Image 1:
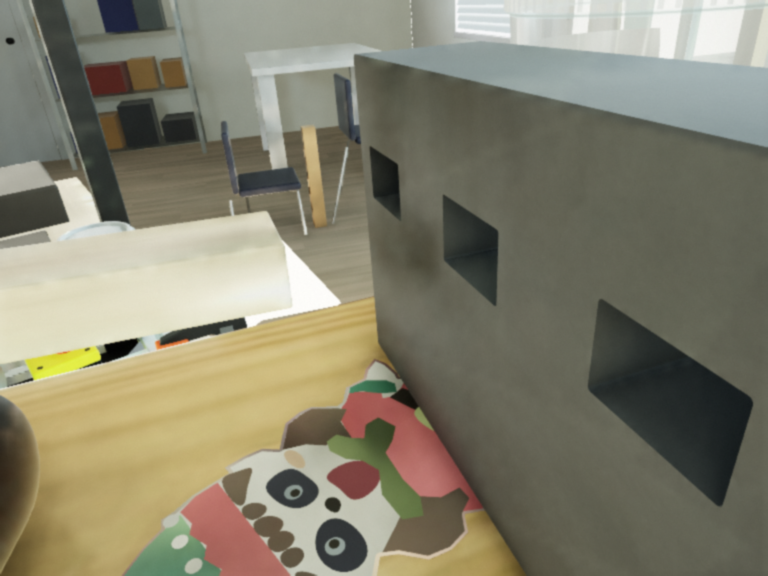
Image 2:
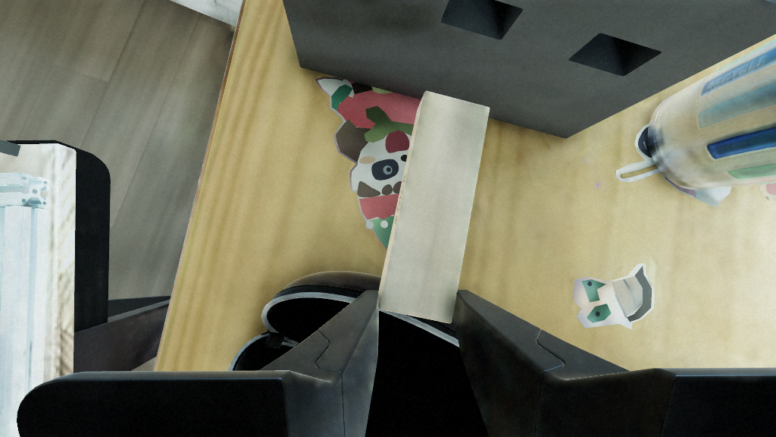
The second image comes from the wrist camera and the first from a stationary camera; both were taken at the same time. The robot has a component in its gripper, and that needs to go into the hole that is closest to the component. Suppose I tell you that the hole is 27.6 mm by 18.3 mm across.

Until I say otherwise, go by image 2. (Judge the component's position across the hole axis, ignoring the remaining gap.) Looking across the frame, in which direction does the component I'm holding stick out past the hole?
To the left.
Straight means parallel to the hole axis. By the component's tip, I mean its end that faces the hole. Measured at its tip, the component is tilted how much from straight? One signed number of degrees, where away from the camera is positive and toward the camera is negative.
+2°
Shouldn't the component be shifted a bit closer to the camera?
No
